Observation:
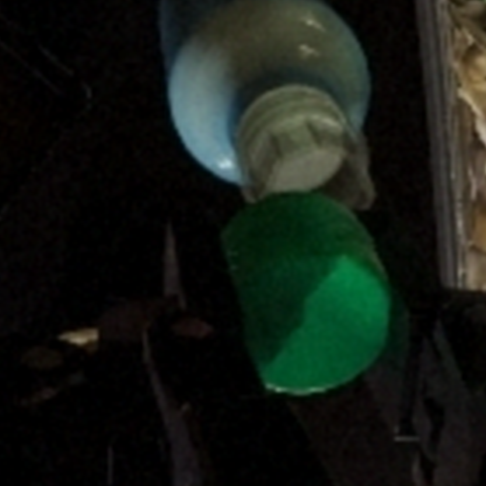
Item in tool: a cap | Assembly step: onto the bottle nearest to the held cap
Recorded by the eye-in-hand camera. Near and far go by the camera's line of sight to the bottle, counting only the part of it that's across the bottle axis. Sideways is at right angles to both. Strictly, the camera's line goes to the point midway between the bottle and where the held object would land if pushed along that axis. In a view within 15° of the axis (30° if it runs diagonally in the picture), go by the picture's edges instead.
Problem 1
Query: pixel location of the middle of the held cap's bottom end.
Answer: [289, 261]
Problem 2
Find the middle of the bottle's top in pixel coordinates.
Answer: [318, 197]
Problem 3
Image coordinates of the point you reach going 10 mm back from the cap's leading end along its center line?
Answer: [301, 295]
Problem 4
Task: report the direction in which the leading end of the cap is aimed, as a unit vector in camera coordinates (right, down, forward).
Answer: [-0.04, -0.41, 0.91]
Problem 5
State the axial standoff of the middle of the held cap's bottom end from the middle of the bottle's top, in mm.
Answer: 21.4
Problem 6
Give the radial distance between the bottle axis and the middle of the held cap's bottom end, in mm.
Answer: 8.3
